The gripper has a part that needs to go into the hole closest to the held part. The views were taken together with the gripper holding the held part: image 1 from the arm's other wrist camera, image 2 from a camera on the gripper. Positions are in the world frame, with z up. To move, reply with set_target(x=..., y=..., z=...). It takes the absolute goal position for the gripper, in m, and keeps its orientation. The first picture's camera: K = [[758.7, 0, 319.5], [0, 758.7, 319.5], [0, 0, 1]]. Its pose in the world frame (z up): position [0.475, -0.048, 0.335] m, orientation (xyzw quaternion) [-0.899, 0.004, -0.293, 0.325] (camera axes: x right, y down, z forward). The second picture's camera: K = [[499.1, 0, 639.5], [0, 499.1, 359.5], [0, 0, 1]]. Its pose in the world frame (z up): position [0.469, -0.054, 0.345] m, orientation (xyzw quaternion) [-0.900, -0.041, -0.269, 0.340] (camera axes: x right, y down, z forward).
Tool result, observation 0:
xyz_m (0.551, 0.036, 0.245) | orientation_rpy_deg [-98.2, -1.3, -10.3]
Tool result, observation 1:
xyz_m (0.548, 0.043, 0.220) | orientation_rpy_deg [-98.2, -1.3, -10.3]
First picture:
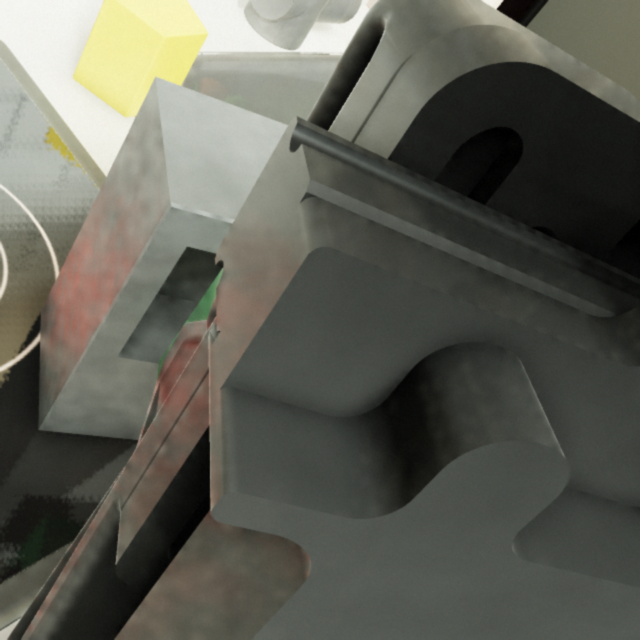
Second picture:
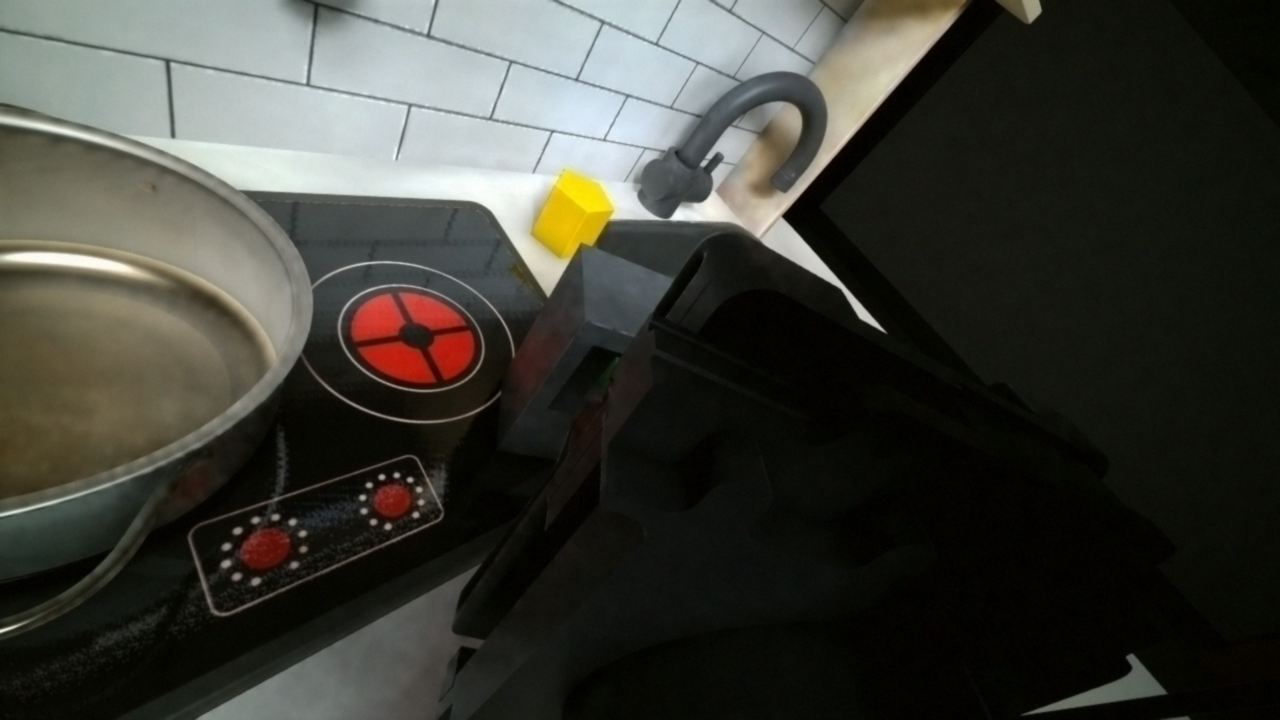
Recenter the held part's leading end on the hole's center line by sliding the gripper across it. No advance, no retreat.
set_target(x=0.542, y=0.043, z=0.215)
